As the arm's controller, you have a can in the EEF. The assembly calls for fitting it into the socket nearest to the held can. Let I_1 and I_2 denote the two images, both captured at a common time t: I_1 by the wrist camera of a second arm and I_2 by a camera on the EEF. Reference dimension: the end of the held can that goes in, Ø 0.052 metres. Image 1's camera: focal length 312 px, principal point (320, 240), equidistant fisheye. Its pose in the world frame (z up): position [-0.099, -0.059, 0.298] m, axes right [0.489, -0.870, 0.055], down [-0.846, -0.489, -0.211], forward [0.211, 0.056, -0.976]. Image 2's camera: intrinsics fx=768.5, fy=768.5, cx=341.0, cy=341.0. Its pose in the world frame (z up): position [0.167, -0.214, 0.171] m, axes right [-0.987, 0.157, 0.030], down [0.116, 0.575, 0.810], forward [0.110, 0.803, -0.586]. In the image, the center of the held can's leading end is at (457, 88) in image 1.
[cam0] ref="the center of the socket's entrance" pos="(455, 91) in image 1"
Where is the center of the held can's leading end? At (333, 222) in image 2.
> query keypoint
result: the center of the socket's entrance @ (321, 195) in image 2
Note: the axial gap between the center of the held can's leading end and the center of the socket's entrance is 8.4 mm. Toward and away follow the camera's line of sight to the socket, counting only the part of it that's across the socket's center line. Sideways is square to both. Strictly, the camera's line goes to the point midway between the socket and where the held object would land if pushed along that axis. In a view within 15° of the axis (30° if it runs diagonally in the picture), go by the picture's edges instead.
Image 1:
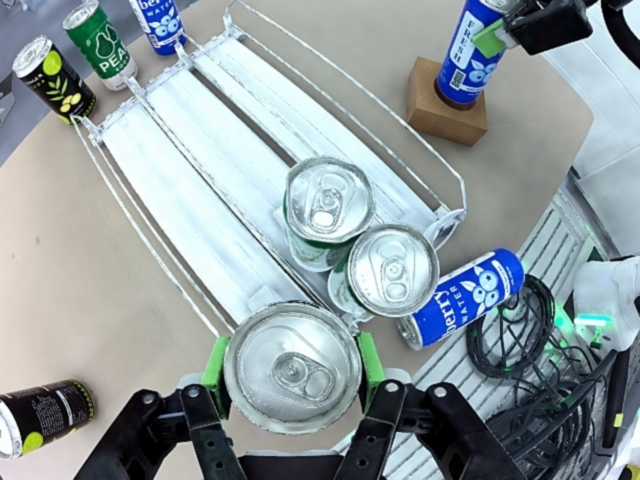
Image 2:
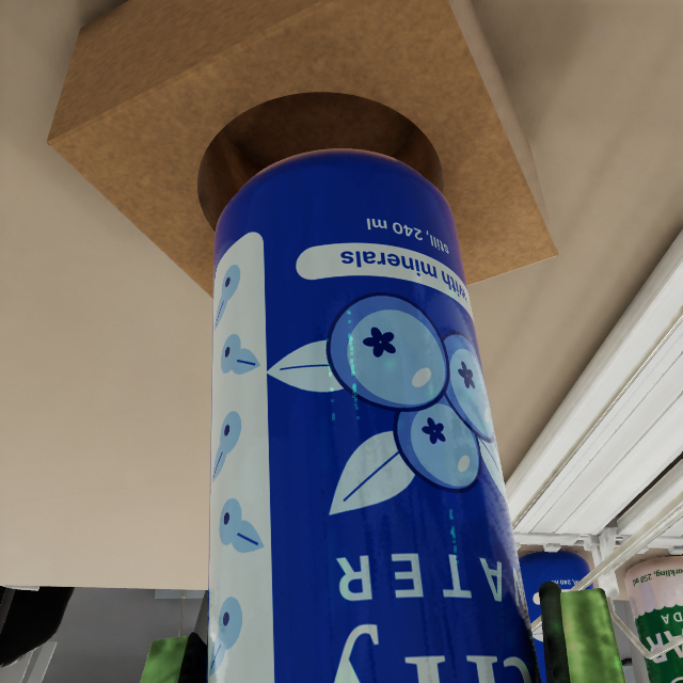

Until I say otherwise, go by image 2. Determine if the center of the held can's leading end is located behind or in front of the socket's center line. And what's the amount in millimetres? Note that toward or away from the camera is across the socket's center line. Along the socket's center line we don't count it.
0 mm
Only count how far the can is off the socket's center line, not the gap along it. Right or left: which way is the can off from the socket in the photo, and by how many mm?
Right, 3 mm
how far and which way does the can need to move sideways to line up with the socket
3 mm left
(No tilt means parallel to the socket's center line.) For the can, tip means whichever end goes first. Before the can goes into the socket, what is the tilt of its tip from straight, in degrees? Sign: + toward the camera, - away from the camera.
+5.3°
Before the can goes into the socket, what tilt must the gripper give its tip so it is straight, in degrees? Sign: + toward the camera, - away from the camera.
-5.3°
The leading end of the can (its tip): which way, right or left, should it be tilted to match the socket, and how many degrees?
Right, 2.3°
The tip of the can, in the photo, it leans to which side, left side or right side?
left
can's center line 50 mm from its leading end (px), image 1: (471, 58)
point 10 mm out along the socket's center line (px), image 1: (458, 86)
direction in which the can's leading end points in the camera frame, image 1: [0.04, 0.24, 0.97]
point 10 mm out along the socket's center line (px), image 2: (321, 227)
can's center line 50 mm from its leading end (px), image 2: (350, 430)
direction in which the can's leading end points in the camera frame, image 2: [-0.07, -0.86, 0.51]
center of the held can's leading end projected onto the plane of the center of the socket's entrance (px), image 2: (332, 196)
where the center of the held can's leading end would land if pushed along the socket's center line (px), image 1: (454, 92)
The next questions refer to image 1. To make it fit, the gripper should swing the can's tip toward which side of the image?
Left
